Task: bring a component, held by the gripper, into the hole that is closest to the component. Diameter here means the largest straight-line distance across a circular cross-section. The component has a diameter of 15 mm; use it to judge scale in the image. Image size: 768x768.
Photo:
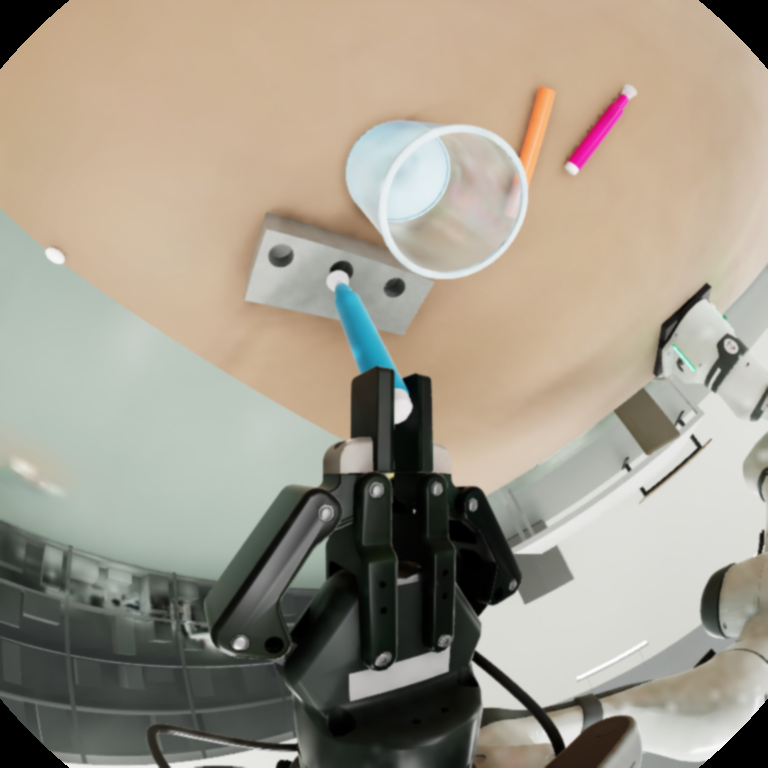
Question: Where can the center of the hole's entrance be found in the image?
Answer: (341, 271)
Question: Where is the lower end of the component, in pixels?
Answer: (337, 279)
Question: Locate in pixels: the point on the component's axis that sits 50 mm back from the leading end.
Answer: (352, 314)
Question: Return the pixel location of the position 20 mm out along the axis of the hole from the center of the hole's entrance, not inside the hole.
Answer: (347, 285)
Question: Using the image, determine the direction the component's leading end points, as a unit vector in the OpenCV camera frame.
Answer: [-0.28, -0.63, 0.72]
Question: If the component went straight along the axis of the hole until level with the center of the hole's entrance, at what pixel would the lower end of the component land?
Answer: (333, 271)
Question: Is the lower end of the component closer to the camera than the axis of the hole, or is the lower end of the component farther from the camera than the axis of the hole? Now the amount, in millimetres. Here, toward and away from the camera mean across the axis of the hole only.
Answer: Closer, 2.7 mm
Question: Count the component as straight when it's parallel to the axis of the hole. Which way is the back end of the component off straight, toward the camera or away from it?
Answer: Toward the camera, by 5°.
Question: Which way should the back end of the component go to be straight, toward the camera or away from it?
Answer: Away from the camera, by 5°.
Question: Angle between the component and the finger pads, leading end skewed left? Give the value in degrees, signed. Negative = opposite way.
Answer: -1
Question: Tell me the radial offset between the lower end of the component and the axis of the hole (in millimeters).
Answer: 5.5 mm
